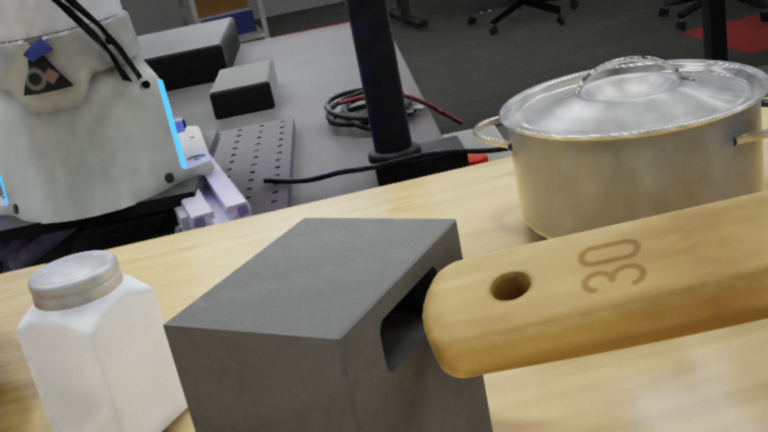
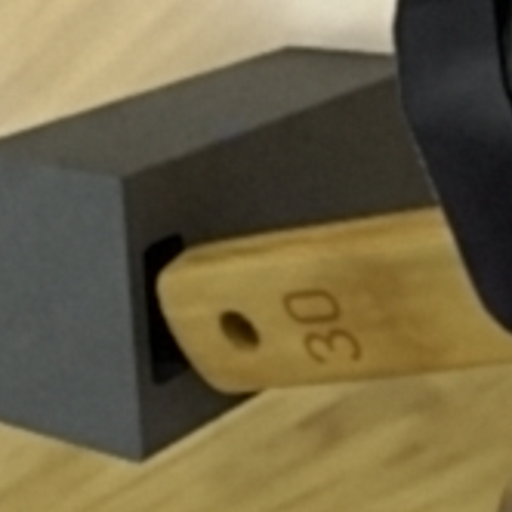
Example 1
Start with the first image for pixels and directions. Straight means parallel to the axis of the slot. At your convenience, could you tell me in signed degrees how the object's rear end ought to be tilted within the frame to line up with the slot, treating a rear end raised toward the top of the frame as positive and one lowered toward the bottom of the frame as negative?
-14°
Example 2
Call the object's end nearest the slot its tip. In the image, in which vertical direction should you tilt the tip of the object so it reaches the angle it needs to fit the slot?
Up
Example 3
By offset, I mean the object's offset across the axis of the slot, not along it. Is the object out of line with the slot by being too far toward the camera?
Yes
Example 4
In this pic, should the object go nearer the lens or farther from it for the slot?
Farther
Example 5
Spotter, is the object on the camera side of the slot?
Yes
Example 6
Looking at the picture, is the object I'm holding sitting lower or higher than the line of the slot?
lower
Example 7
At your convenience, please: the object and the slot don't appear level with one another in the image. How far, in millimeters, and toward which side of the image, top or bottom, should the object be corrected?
Toward the top, 1.1 mm
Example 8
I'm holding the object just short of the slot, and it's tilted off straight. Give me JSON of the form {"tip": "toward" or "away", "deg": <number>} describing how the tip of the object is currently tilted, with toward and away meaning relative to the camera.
{"tip": "toward", "deg": 12}
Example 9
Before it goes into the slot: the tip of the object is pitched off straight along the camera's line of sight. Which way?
Toward the lens
